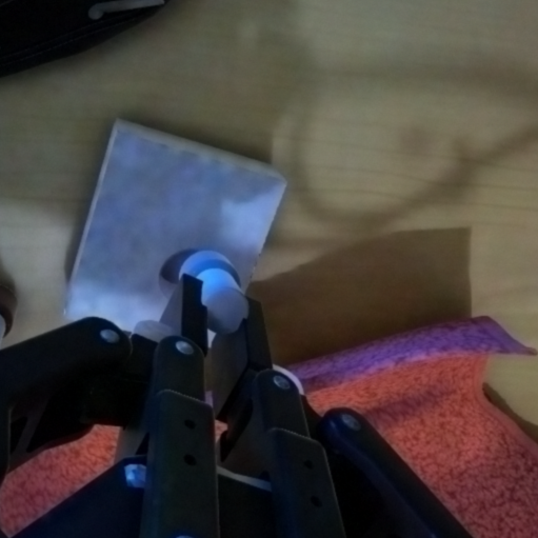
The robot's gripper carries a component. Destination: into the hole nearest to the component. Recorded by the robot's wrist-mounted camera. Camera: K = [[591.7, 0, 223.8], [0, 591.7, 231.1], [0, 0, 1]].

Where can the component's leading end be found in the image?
[206, 277]
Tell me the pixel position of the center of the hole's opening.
[190, 278]
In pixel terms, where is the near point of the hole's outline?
[180, 250]
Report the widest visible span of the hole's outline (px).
64 px
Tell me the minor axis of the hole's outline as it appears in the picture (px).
57 px
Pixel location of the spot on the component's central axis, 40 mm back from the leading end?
[224, 309]
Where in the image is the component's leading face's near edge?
[197, 251]
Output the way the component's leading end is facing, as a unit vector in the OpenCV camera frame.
[-0.16, -0.16, 0.97]
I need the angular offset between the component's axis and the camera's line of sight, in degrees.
16°
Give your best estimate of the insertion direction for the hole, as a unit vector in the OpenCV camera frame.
[-0.19, -0.36, 0.92]
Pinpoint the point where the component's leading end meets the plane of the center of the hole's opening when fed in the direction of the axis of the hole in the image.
[196, 251]
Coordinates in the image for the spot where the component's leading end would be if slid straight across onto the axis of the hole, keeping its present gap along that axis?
[199, 306]
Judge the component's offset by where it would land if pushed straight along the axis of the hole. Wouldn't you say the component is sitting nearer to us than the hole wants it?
Yes
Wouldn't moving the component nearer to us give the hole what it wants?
No
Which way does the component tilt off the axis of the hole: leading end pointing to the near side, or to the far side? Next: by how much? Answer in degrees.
Far side, 12°
